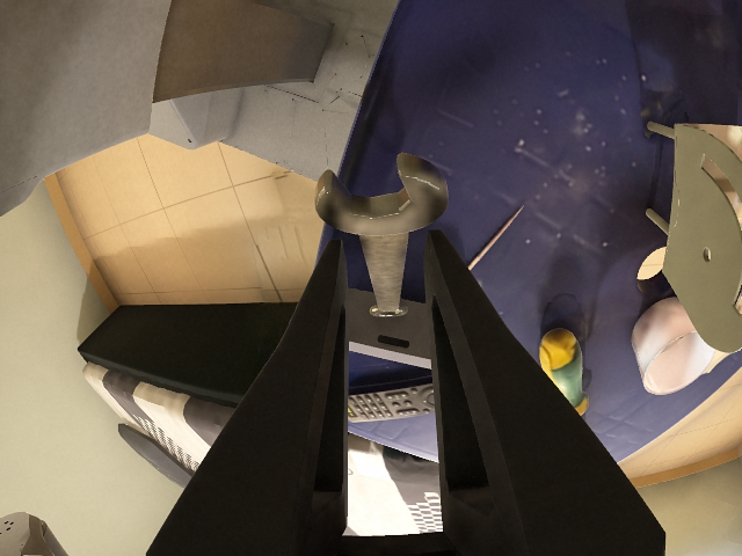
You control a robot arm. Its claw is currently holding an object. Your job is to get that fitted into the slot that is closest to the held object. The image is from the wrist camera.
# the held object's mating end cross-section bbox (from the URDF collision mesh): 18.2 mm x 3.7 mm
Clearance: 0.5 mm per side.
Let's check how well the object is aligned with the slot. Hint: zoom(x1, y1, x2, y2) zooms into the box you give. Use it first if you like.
zoom(280, 200, 490, 410)
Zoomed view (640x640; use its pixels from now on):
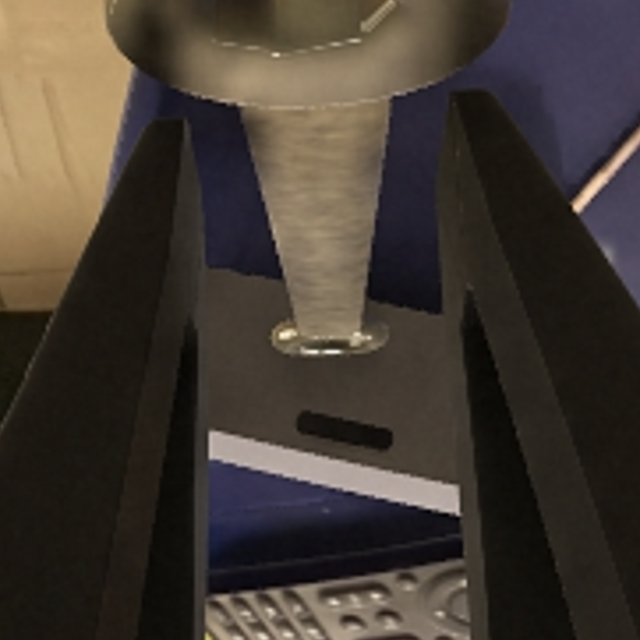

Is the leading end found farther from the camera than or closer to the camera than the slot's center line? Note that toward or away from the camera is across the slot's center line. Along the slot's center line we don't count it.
Farther

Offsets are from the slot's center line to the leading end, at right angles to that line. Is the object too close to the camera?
No.

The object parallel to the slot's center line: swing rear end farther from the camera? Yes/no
Yes

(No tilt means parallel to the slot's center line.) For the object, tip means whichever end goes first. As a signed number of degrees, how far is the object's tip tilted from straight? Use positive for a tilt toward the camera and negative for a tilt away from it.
-14°

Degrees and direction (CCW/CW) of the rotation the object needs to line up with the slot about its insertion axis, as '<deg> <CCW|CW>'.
16 CW
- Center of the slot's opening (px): (344, 430)
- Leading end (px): (330, 345)
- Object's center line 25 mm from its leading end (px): (328, 316)
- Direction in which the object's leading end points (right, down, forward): [0.06, 0.27, 0.96]
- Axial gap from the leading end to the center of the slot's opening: 30 mm
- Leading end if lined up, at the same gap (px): (343, 372)
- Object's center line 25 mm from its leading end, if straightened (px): (327, 276)
